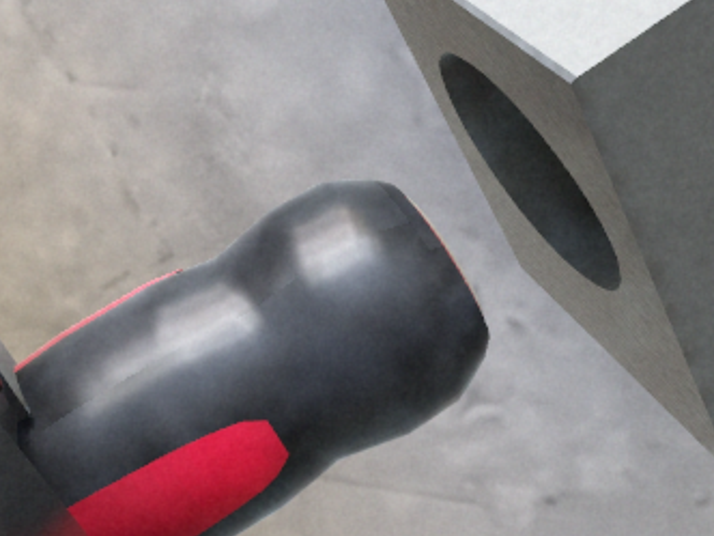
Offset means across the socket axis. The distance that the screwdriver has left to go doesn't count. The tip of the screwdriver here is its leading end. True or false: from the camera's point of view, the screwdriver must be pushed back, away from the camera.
True

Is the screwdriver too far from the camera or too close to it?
Too close to the camera, by 2.8 mm.

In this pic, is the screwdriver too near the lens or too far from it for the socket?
Too near

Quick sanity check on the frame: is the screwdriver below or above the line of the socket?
Below

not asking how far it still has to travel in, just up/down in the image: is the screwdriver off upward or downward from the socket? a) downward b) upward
a

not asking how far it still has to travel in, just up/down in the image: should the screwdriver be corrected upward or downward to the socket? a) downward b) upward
b

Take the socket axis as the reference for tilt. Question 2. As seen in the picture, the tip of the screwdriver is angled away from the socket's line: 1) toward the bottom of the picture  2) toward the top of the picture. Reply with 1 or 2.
1

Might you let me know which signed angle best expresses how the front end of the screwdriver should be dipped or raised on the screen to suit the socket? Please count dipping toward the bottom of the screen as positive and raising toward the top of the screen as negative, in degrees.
-3°
